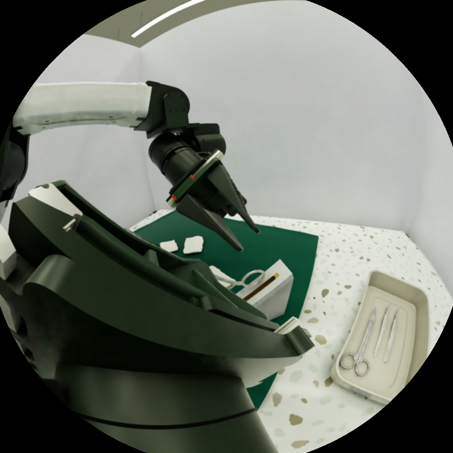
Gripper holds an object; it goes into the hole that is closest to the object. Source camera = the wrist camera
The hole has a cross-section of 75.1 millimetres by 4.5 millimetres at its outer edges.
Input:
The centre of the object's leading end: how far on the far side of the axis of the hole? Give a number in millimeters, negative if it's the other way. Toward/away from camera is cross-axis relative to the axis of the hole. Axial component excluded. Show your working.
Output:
Leading end at (243,295), hole at (248,297)
Gap along the axis ≈ 1.9 mm
Pushed straight in, it lands at (243,295)
Its miss has a component of 4.7 px to the far side
Scale that way ≈ 0.84 px/mm
Offset = 4.7 / 0.84 = 5.6 mm
=> +5.6

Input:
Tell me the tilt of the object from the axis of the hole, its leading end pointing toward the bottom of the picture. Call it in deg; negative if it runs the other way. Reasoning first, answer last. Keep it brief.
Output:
Leading end at (243,295)
20 mm back along its center line: (233,291)
If it were straight, that would be at (236,294)
The difference has a component of 3.2 px toward the top of the picture
At about 0.96 px/mm, that's 3.2 / 0.96 = 3.3 mm
Its rear end leans asin(3.3 / 20) = 9° that way, so its leading end points toward the bottom of the picture
=> +9

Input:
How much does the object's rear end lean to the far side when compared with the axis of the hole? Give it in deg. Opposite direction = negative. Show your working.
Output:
Leading end at (243,295)
20 mm back along its center line: (233,291)
If it were straight, that would be at (236,294)
The difference has a component of 4.2 px to the far side
At about 0.91 px/mm, that's 4.2 / 0.91 = 4.6 mm
Its rear end leans asin(4.6 / 20) = 13° that way, so its leading end points to the near side
=> +13
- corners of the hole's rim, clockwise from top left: (221,313), (273,275), (276,278), (223,316)
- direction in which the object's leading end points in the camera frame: [0.58, 0.53, 0.61]
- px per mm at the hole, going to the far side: 0.9
